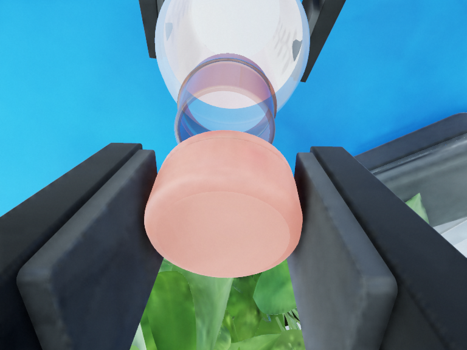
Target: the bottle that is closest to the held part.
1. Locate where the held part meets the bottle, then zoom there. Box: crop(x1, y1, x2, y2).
crop(90, 30, 370, 310)
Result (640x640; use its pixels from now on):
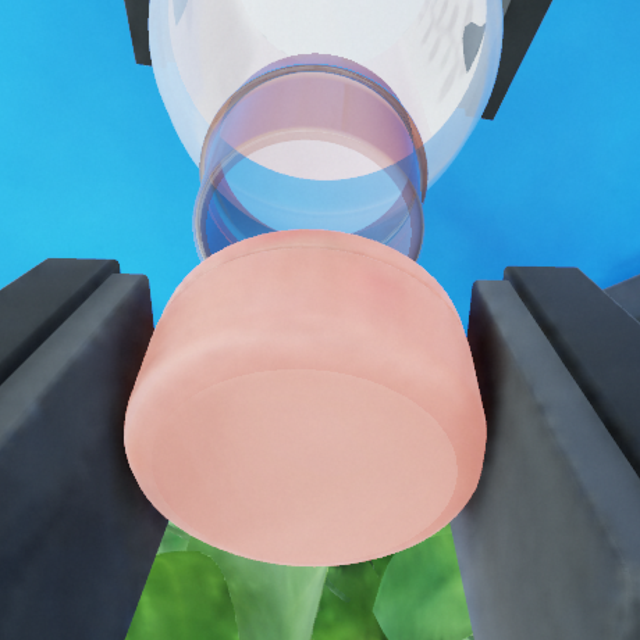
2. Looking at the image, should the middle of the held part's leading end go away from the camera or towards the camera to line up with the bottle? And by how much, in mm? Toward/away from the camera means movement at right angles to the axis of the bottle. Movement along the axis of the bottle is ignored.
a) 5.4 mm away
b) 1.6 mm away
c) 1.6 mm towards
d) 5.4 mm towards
d
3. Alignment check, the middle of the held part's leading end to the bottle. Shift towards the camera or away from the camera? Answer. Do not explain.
Towards
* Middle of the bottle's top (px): (308, 238)
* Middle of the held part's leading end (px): (312, 356)
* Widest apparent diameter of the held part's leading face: 305 px
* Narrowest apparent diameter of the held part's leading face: 227 px
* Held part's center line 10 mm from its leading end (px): (307, 433)
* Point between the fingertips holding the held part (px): (310, 402)
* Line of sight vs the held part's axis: 41.9°
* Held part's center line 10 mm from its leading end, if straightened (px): (306, 431)
